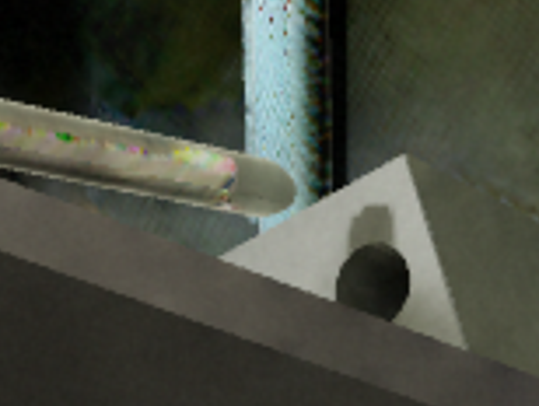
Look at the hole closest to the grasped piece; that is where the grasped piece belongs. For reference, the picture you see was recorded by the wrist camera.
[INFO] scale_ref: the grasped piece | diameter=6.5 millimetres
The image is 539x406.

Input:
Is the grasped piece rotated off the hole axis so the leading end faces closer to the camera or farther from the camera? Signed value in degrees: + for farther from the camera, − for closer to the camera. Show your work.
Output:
Leading end at (279, 191)
30 mm back along its center line: (110, 156)
If it were straight, that would be at (109, 111)
The difference has a component of 16.8 px closer to the camera
At about 6.92 px/mm, that's 16.8 / 6.92 = 2.4 mm
Its back end leans asin(2.4 / 30) = 5° that way, so its leading end points farther from the camera
=> 5
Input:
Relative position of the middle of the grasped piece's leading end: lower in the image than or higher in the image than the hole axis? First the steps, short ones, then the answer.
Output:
Leading end at (279, 191), hole at (372, 285)
Gap along the axis ≈ 18.9 mm
Pushed straight in, it lands at (375, 236)
Its miss has a component of 45.7 px up in the image
Scale that way ≈ 8.56 px/mm
Offset = 45.7 / 8.56 = 5.3 mm
=> higher
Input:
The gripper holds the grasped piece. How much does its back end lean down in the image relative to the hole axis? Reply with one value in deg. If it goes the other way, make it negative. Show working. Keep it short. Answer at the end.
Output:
Leading end at (279, 191)
30 mm back along its center line: (110, 156)
If it were straight, that would be at (109, 111)
The difference has a component of 40.4 px down in the image
At about 9.58 px/mm, that's 40.4 / 9.58 = 4.2 mm
Its back end leans asin(4.2 / 30) = 8° that way, so its leading end points up in the image
=> 8
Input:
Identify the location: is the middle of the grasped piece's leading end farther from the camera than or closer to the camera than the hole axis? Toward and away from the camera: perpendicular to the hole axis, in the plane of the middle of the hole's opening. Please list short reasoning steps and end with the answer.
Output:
Leading end at (279, 191), hole at (372, 285)
Gap along the axis ≈ 18.9 mm
Pushed straight in, it lands at (375, 236)
Its miss has a component of 17.4 px farther from the camera
Scale that way ≈ 7.0 px/mm
Offset = 17.4 / 7.0 = 2.5 mm
=> farther
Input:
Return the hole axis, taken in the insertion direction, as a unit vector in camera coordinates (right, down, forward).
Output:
[0.70, 0.36, 0.62]
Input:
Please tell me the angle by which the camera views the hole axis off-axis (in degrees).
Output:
37 deg
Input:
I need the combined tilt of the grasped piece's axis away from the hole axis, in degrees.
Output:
9 deg
